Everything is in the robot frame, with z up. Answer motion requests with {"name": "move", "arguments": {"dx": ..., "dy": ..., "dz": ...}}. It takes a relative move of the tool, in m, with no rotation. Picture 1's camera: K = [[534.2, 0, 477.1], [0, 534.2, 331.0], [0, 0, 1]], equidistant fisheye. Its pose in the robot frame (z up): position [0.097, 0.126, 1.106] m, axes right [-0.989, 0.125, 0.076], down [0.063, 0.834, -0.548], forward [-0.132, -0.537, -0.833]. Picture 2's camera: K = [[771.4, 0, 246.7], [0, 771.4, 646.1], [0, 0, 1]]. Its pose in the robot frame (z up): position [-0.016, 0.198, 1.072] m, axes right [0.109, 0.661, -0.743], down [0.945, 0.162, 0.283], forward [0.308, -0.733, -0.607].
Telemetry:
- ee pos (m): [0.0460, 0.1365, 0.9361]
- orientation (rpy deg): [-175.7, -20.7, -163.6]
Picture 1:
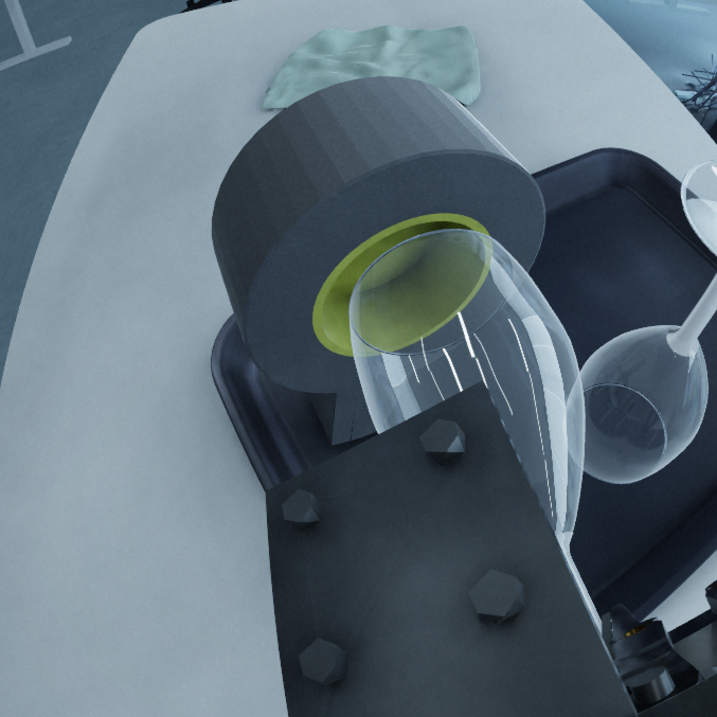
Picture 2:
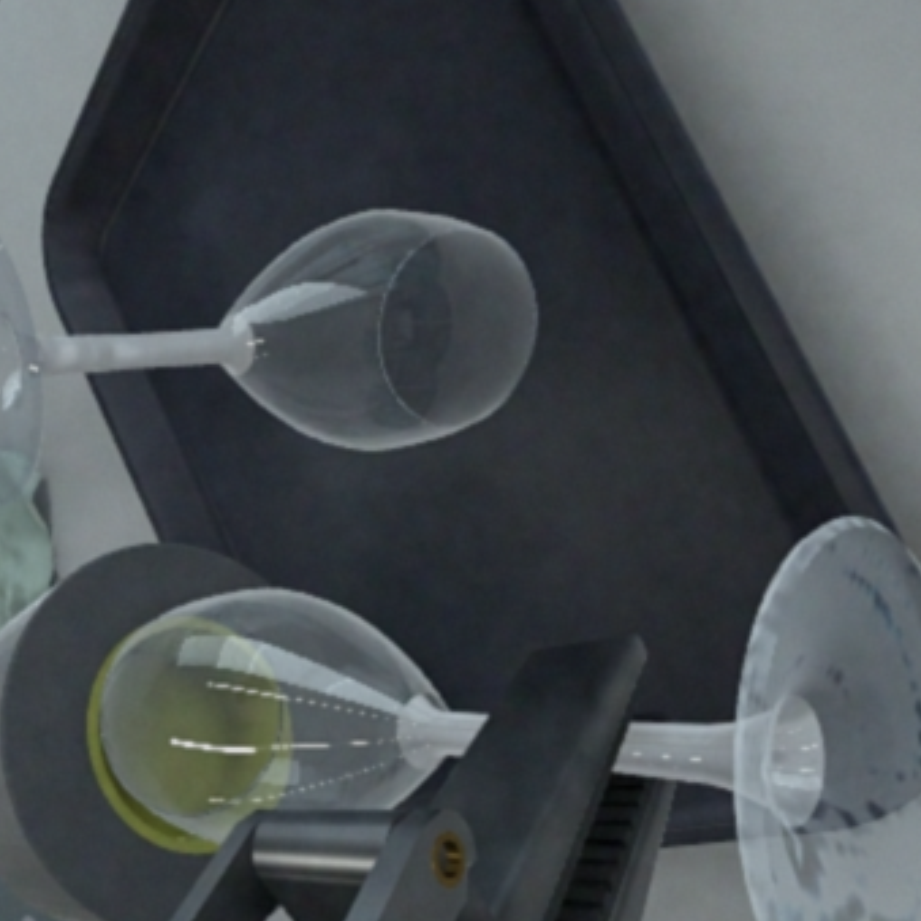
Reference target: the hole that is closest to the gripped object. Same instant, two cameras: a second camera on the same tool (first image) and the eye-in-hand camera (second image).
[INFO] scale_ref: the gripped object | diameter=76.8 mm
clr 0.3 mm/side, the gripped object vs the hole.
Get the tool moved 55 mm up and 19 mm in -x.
{"name": "move", "arguments": {"dx": -0.0190, "dy": 0.0000, "dz": 0.0550}}

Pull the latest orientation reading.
[-175.7, -20.7, -163.6]

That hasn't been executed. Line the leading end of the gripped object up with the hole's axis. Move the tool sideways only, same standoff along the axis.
{"name": "move", "arguments": {"dx": 0.0063, "dy": 0.0027, "dz": -0.0047}}
